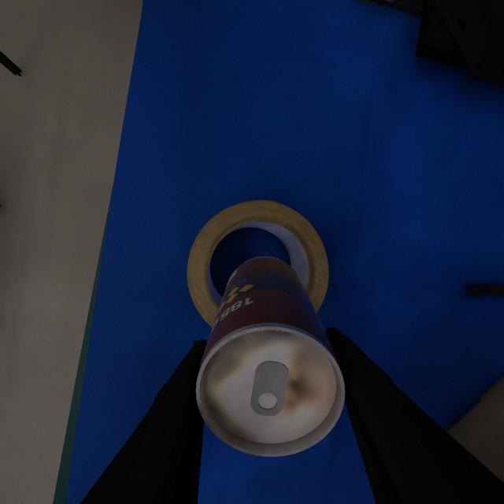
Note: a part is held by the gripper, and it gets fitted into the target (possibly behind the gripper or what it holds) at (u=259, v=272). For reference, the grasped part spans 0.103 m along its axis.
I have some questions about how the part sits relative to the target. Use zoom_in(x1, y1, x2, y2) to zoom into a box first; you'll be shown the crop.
zoom_in(140, 190, 390, 440)
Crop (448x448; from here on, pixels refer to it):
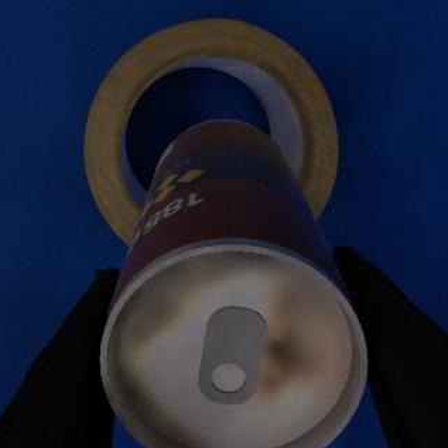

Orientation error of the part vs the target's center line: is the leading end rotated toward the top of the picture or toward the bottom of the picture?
Up

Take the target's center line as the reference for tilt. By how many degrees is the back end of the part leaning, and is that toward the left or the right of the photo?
8°, toward the left.

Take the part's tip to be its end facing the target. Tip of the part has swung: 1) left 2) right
2

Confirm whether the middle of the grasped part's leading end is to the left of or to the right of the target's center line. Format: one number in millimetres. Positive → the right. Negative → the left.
1.4

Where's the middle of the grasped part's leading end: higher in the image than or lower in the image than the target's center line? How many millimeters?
11.9 mm lower

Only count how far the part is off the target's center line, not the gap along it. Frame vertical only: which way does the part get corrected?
Toward the top

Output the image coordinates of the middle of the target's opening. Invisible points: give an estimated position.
(213, 148)

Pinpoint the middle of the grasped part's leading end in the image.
(223, 182)

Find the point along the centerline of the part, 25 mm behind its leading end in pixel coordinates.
(224, 207)

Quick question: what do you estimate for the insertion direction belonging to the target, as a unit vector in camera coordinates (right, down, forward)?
[-0.12, -0.01, 0.99]

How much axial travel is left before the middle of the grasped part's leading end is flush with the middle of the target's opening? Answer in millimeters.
Unclear from nearly end-on: probably 5 to 27 mm. A look from the side would help.

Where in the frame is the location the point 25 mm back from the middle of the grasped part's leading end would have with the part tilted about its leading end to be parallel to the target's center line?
(235, 193)

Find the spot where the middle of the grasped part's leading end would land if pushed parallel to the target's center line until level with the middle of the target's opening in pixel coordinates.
(217, 176)
